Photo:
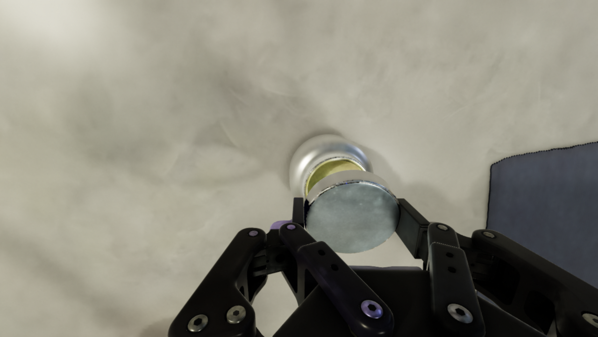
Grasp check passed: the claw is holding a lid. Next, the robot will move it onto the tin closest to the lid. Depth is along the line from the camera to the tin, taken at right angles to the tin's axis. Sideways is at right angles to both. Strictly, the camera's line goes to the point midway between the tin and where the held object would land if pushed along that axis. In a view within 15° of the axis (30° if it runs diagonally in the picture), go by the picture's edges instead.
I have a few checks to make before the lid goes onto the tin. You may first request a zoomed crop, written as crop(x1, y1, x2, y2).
crop(250, 100, 440, 290)
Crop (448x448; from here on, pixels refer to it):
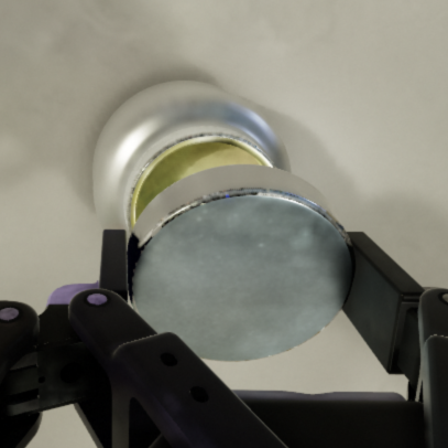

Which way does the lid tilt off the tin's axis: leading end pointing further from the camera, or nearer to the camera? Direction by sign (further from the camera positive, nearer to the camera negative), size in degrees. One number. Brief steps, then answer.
Leading end at [232, 255]
10 mm back along its center line: [238, 277]
If it were straight, that would be at [242, 270]
The difference has a component of 5.1 px further from the camera
At about 3.13 px/mm, that's 5.1 / 3.13 = 1.6 mm
Its back end leans asin(1.6 / 10) = 9° that way, so its leading end points nearer to the camera
Final answer: -9

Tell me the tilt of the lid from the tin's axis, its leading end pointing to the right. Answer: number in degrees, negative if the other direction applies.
+11

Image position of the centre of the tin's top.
[207, 212]

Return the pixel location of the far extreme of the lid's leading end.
[276, 320]

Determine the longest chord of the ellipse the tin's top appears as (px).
162 px

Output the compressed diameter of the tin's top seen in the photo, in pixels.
149 px

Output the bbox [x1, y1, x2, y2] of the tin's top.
[126, 133, 287, 285]

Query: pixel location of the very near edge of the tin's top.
[166, 145]

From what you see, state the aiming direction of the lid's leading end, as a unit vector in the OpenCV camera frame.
[0.02, -0.49, 0.87]

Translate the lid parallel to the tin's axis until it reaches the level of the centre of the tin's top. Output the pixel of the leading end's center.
[206, 212]
